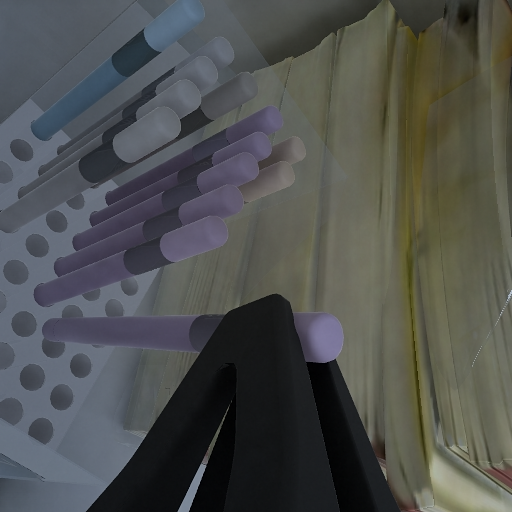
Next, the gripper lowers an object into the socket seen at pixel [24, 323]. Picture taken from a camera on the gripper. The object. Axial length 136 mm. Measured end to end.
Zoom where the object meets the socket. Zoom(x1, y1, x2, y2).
zoom(0, 260, 130, 390)
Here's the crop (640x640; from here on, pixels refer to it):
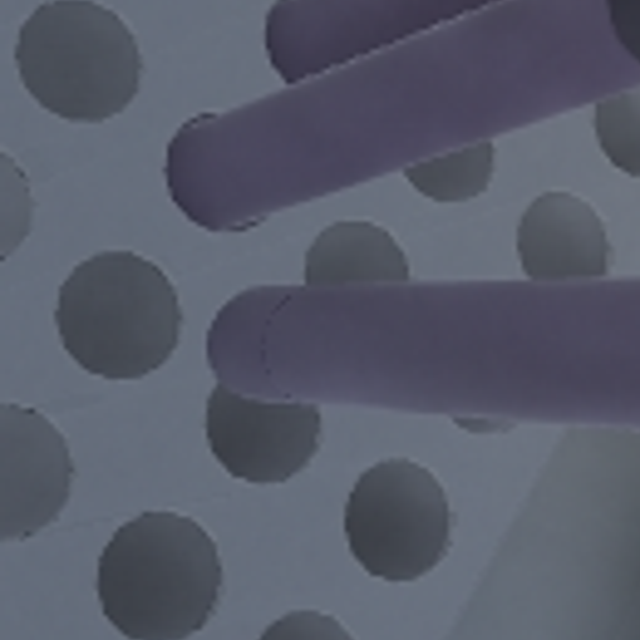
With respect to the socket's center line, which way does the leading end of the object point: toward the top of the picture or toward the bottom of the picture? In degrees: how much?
6° up
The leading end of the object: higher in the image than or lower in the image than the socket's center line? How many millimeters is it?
4.9 mm lower
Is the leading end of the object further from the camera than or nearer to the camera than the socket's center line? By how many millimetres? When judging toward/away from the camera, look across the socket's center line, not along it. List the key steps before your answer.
Leading end at (258, 343), socket at (122, 314)
Gap along the axis ≈ 3.3 mm
Pushed straight in, it lands at (236, 349)
Its miss has a component of 99.6 px further from the camera
Scale that way ≈ 13.05 px/mm
Offset = 99.6 / 13.05 = 7.6 mm
Final answer: 7.6 mm further
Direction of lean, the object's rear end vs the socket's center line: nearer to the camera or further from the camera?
nearer
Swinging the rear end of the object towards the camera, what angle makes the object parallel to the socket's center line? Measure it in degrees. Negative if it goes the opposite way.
-10
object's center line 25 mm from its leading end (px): (387, 346)
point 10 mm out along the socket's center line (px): (187, 294)
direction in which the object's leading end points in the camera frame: [-0.65, 0.10, 0.75]
